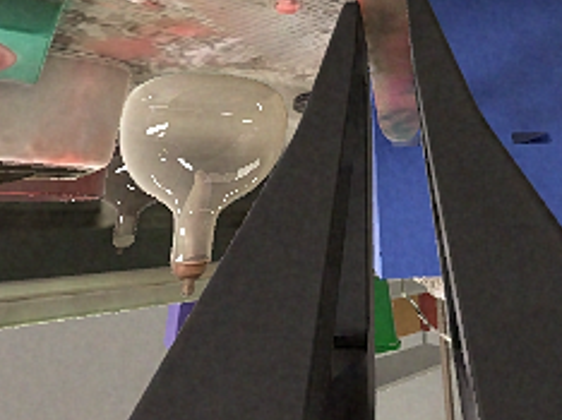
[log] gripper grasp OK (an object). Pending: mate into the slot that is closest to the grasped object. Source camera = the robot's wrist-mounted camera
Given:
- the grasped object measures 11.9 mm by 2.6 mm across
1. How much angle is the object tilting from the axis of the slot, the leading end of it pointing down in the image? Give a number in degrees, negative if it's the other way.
19
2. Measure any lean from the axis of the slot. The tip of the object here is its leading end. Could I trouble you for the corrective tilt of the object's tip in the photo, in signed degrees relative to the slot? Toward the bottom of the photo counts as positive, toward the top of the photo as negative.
-19°
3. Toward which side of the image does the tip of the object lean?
Right
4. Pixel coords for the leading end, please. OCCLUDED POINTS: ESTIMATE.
[401, 139]
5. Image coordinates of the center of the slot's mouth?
[411, 140]
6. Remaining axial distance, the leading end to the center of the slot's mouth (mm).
Hard to tell when looking along the axis: probably 0 to 14 mm. A side view would settle it.
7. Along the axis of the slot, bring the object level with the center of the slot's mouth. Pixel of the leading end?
[400, 141]
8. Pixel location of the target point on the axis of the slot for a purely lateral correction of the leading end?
[413, 138]
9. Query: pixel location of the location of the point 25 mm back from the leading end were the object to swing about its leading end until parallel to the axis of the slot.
[414, 123]
